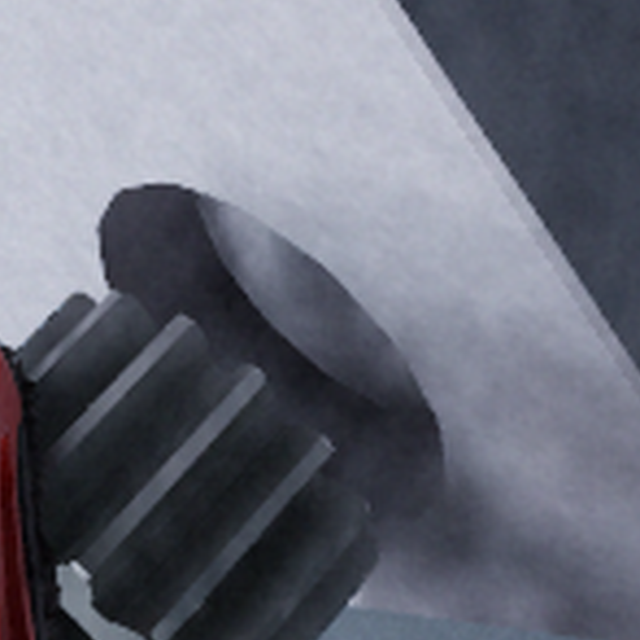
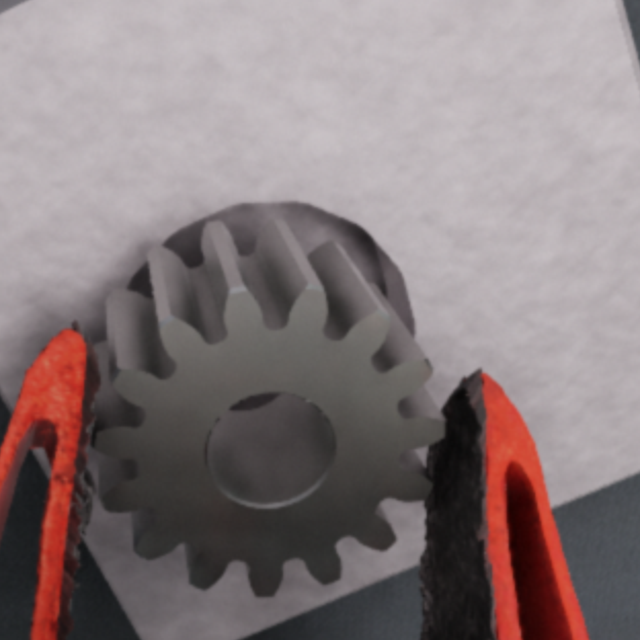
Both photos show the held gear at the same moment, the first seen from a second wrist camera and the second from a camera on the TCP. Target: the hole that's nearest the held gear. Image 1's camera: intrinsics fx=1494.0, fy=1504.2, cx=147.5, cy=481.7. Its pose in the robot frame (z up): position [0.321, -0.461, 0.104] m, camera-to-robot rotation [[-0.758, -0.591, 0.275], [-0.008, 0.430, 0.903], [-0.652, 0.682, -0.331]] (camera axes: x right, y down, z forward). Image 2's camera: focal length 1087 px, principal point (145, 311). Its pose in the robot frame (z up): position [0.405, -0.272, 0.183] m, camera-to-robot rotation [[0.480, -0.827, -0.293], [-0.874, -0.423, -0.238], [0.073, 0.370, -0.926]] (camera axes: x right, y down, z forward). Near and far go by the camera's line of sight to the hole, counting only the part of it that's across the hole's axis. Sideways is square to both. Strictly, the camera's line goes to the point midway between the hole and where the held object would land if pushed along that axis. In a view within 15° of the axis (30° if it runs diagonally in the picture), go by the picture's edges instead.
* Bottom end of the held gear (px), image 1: (214, 443)
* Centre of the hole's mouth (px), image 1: (262, 362)
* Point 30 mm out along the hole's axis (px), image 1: (67, 568)
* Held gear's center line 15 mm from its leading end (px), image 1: (120, 546)
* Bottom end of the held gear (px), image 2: (241, 361)
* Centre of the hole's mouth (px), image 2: (264, 348)
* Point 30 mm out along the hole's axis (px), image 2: (306, 447)
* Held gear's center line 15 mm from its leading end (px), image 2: (257, 411)
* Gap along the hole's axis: 8.3 mm
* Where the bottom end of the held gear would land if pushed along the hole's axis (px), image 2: (232, 338)
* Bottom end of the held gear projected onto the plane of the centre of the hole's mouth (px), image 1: (264, 390)
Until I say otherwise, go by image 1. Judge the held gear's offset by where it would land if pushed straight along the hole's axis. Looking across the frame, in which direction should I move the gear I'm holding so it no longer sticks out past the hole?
To the left.
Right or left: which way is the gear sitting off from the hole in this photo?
right
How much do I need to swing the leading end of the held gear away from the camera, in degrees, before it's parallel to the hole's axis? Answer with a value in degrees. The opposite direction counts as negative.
+0.6
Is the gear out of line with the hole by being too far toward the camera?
No
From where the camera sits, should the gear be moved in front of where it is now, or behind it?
in front
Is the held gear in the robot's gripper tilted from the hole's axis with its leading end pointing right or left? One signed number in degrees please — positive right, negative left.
-1.1
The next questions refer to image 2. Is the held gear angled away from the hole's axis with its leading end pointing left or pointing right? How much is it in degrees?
1.2 degrees right
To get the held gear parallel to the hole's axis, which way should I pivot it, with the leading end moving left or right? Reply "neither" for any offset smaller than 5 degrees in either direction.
neither
